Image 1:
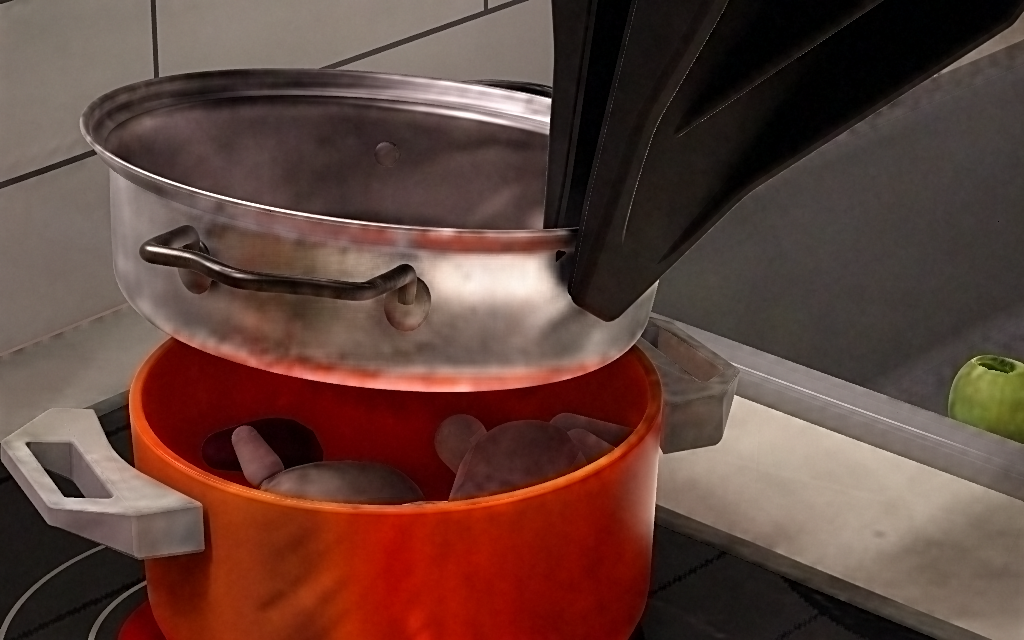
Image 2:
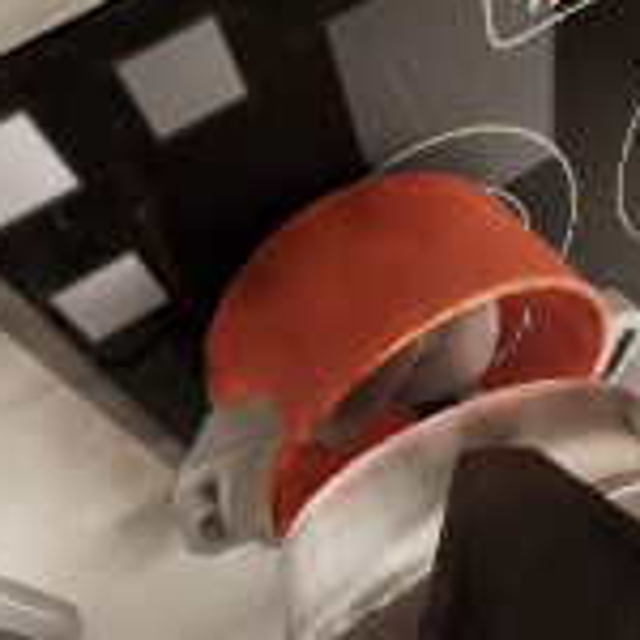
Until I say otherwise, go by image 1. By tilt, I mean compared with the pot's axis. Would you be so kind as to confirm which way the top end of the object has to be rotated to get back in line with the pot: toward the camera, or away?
Toward
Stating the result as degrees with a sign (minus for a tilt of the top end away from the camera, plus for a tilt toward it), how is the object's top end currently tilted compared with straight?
-7°
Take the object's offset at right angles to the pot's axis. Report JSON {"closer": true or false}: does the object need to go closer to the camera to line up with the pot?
{"closer": true}
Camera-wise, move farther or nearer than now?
Nearer
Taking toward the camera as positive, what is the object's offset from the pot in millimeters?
-8.5 mm
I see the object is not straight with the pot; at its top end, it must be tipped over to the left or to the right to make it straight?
It must be tipped to the left.
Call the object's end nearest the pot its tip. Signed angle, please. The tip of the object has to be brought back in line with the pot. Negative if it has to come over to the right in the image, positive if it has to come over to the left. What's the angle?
-6°
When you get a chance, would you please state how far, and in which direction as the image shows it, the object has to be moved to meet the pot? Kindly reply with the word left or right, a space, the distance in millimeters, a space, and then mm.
right 2.8 mm
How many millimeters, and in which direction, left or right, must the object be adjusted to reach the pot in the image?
2.8 mm, right
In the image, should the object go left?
No
